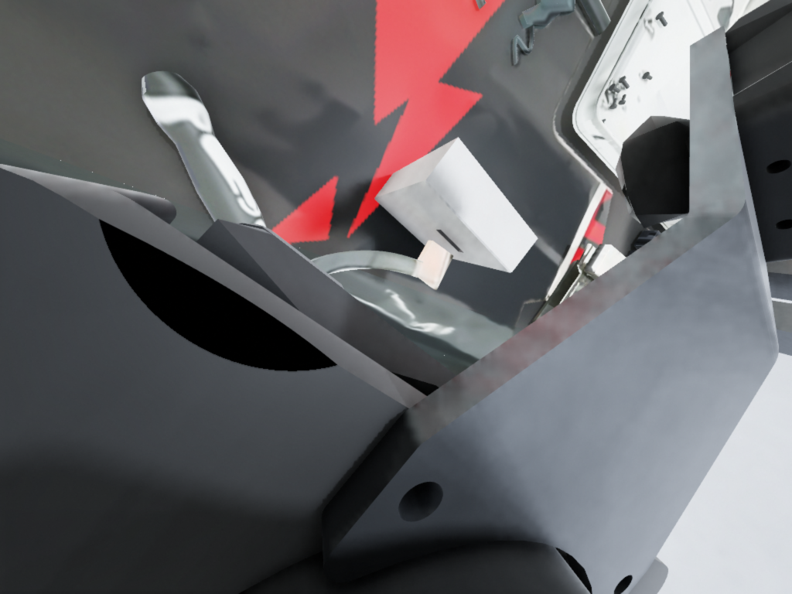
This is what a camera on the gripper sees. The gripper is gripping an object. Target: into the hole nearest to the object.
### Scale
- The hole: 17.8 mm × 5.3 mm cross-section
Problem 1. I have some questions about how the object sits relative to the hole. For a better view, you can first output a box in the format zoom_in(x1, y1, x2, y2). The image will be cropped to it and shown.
zoom_in(340, 180, 510, 350)
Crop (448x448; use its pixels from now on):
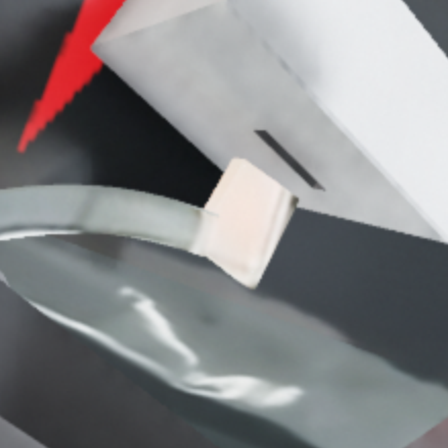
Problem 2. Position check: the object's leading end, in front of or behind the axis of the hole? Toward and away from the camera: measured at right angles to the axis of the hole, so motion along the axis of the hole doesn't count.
In front
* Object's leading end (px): (274, 178)
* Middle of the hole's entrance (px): (290, 160)
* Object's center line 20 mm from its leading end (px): (208, 263)
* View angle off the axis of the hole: 74°
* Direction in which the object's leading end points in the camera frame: [0.61, -0.79, -0.01]
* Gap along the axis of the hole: 5.0 mm
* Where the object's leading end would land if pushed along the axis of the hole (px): (291, 157)
